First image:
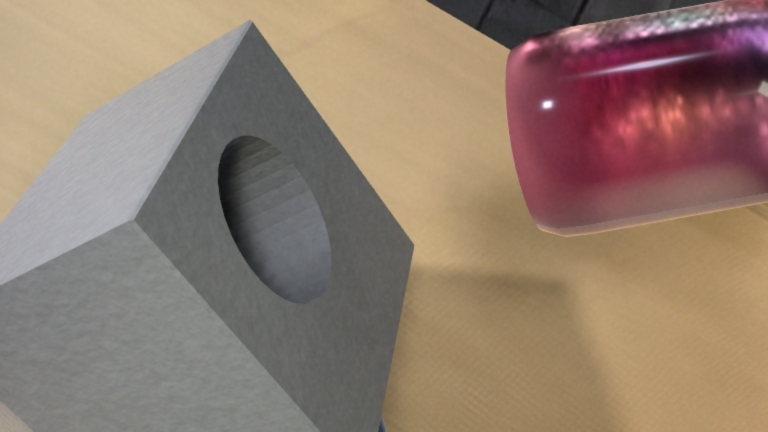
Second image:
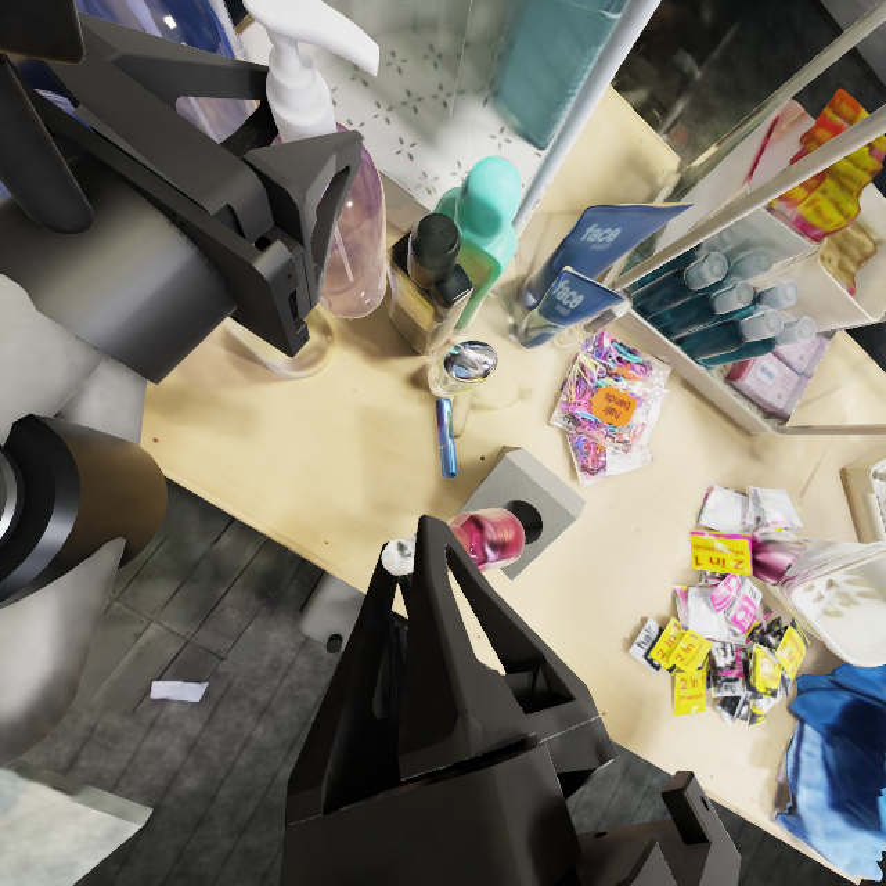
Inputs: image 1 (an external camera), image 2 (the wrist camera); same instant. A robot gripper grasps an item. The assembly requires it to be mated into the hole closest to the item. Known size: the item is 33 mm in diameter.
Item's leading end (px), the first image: (526, 140)
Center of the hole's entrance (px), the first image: (278, 218)
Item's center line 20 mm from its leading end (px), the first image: (651, 118)
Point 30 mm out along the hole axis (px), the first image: (408, 157)
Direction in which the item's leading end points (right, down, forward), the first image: [-0.93, 0.15, 0.34]
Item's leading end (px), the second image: (502, 535)
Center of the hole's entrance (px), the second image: (519, 522)
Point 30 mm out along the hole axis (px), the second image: (506, 535)
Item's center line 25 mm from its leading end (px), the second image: (480, 540)
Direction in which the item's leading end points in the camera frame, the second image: [0.63, 0.13, 0.76]
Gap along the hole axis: 53 mm
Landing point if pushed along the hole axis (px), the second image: (526, 512)
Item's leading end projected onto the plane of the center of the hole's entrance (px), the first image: (269, 255)
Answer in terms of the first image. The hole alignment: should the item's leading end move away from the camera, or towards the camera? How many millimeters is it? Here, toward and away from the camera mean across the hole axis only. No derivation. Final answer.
9 mm away
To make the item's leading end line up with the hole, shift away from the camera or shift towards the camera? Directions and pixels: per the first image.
Away
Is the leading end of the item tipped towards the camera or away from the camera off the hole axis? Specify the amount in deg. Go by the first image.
4 deg towards
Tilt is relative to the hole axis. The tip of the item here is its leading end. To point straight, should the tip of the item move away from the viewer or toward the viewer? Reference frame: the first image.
away
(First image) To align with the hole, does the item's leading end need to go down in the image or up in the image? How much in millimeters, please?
6 mm up
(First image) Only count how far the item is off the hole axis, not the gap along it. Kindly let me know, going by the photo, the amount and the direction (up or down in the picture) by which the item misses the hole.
Down, 6 mm
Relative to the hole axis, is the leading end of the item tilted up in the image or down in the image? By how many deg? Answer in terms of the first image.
14 deg up
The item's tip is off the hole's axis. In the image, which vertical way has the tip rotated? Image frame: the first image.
Up
